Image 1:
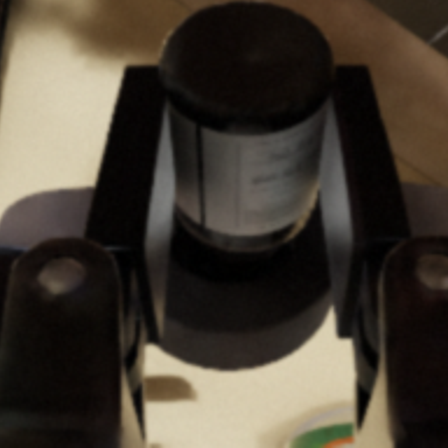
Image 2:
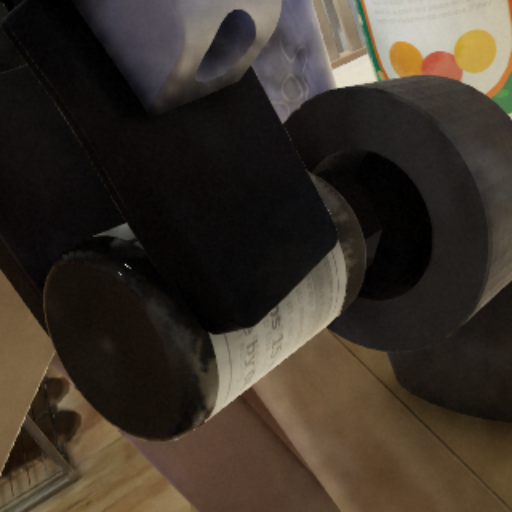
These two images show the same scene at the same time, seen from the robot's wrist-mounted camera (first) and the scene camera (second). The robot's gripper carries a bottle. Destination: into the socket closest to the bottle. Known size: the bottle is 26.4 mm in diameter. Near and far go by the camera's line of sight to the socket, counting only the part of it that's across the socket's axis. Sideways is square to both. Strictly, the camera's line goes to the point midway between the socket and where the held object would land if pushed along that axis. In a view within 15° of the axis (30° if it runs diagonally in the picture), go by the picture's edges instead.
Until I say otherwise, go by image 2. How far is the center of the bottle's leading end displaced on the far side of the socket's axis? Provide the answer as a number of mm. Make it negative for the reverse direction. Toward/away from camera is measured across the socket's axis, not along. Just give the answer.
2.2
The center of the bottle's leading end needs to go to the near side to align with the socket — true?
yes
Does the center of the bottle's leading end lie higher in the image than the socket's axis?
yes
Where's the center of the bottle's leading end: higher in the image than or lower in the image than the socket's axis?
higher
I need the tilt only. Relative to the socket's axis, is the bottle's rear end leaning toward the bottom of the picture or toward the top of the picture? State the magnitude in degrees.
4 deg down
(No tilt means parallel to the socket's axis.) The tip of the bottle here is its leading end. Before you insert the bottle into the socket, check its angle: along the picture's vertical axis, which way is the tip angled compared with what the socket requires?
Up
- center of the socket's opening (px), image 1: (228, 221)
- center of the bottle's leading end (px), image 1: (242, 222)
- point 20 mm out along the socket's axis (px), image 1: (228, 166)
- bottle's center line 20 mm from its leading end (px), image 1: (244, 160)
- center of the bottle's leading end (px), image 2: (335, 222)
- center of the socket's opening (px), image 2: (363, 226)
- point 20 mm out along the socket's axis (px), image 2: (289, 262)
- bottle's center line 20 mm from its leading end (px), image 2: (258, 267)
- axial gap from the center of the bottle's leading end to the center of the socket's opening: 3.8 mm
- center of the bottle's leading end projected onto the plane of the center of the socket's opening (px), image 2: (347, 217)
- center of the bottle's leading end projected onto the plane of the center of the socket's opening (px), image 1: (242, 231)
